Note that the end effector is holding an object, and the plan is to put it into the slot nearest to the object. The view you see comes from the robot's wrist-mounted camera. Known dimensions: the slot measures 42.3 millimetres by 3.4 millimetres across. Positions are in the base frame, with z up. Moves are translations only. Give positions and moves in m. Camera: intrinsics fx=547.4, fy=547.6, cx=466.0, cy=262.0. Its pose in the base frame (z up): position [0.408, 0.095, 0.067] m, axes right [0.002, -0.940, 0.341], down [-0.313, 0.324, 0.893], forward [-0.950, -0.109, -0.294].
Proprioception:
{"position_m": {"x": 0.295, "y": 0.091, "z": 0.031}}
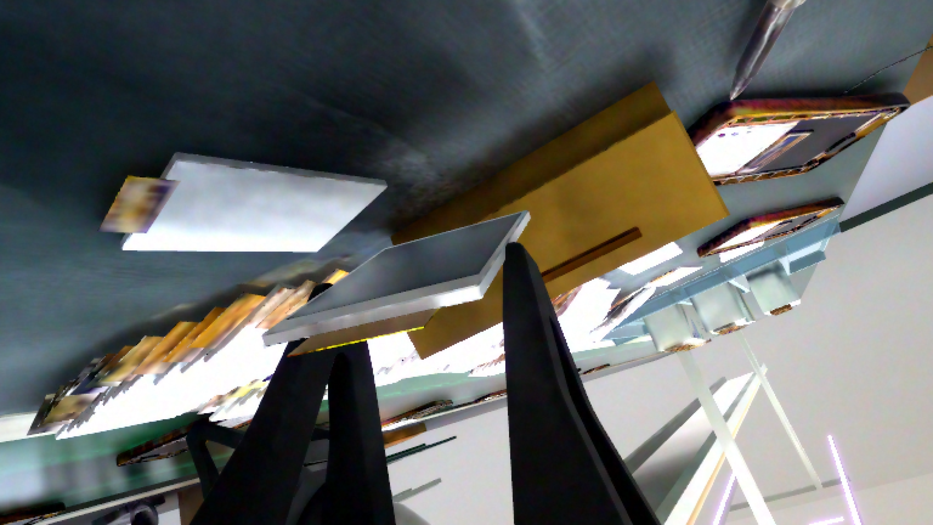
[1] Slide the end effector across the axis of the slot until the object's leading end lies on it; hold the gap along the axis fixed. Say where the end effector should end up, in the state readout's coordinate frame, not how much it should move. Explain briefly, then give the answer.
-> Now at {"x": 0.295, "y": 0.091, "z": 0.031}
Move by {"x": 0.002, "y": -0.020, "z": 0.022}
x: 0.295 + 0.002 = 0.297
y: 0.091 - 0.020 = 0.071
z: 0.031 + 0.022 = 0.053
Answer: {"x": 0.297, "y": 0.071, "z": 0.053}
